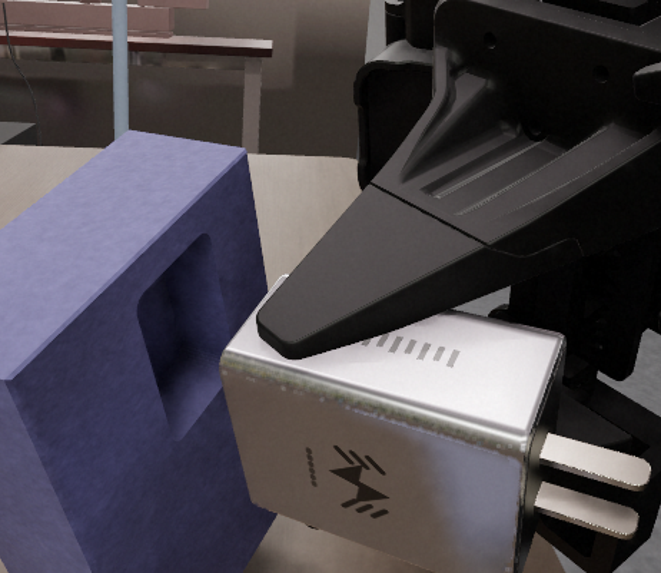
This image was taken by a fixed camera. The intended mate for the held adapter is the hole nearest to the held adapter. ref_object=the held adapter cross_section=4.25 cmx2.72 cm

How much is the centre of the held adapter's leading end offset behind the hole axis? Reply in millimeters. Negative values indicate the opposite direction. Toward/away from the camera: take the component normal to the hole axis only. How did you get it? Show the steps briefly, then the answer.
Leading end at [267, 391], hole at [191, 339]
Gap along the axis ≈ 27.7 mm
Pushed straight in, it lands at [154, 355]
Its miss has a component of 30.9 px toward the viewer
Scale that way ≈ 2.41 px/mm
Offset = 30.9 / 2.41 = 12.8 mm
Final answer: -12.8

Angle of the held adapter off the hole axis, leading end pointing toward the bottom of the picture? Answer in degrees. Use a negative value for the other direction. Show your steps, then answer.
Leading end at [267, 391]
50 mm back along its center line: [528, 468]
If it were straight, that would be at [527, 472]
The difference has a component of 4.0 px toward the top of the picture
At about 6.02 px/mm, that's 4.0 / 6.02 = 0.7 mm
Its back end leans asin(0.7 / 50) = 1° that way, so its leading end points toward the bottom of the picture
Final answer: 1

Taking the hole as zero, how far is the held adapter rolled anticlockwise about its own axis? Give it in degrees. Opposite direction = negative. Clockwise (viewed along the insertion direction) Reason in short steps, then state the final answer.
Across its leading end, its midline runs from [233, 441] to [298, 346]
Matched to the hole, that would run from [233, 441] to [298, 347]
So it's rolled about 1° anticlockwise
Final answer: 1

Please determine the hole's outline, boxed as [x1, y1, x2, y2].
[133, 226, 236, 447]

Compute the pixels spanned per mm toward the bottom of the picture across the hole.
4.4
